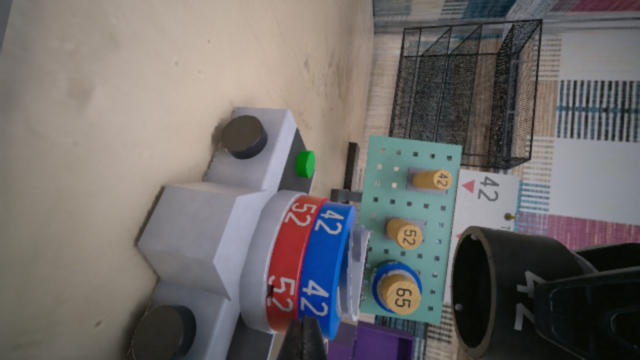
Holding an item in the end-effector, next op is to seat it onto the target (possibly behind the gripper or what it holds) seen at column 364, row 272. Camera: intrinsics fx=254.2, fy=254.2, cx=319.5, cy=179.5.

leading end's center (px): [467, 286]
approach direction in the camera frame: [-0.96, -0.12, 0.25]
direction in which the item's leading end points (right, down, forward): [-0.97, -0.12, 0.23]
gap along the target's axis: 41.9 mm
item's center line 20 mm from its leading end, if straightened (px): [524, 298]
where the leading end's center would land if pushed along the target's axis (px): [364, 265]
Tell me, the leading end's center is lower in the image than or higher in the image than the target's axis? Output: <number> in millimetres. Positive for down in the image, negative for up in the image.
-2.8
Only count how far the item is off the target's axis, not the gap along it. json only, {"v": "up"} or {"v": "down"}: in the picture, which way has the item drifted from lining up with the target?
{"v": "up"}
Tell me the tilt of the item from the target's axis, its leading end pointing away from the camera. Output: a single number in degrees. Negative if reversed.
-1
